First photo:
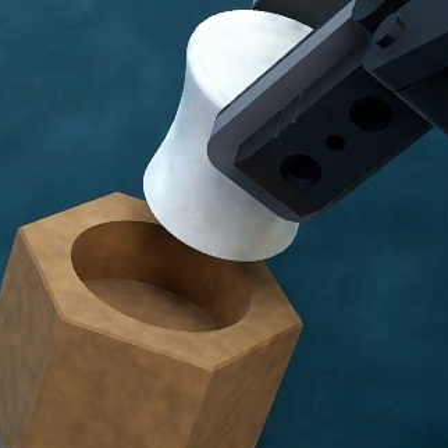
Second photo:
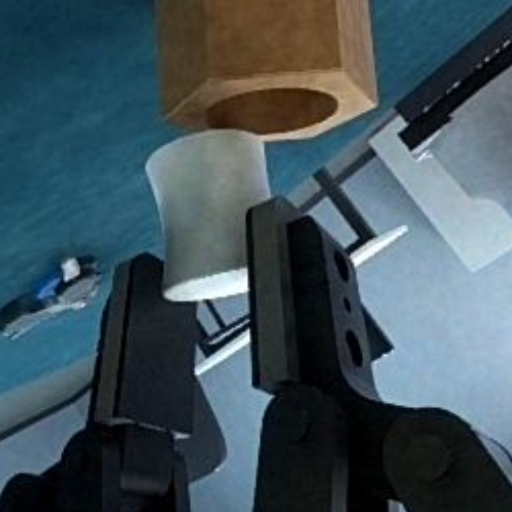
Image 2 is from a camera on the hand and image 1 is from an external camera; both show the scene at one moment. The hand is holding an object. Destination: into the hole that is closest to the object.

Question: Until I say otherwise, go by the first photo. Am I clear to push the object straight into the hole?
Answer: No. Swing the object's back end 3.6 degrees to the left and 11.7 degrees away from the viewer, pivoting on its leading end. Move the object 5 mm to the left and 15 mm toward the viewer. Then guide it straight in.
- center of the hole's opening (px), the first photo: [162, 274]
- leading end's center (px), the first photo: [221, 200]
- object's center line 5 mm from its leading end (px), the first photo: [230, 180]
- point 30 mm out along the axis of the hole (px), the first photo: [213, 124]
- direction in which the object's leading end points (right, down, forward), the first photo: [-0.35, 0.67, 0.65]
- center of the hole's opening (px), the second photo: [269, 114]
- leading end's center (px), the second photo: [205, 159]
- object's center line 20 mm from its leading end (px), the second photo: [222, 238]
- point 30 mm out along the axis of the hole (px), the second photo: [280, 242]
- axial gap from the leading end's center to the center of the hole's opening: 9 mm
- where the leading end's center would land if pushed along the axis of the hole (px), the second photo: [203, 123]
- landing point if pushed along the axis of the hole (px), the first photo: [207, 241]
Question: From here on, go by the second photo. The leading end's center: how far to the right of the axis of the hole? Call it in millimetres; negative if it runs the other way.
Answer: -16
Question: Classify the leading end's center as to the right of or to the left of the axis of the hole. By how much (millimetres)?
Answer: 16 mm left
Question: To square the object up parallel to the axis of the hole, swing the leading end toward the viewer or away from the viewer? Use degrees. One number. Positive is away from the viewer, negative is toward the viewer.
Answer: -8.9
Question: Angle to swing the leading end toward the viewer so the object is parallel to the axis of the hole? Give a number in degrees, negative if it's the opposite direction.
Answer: 8.9
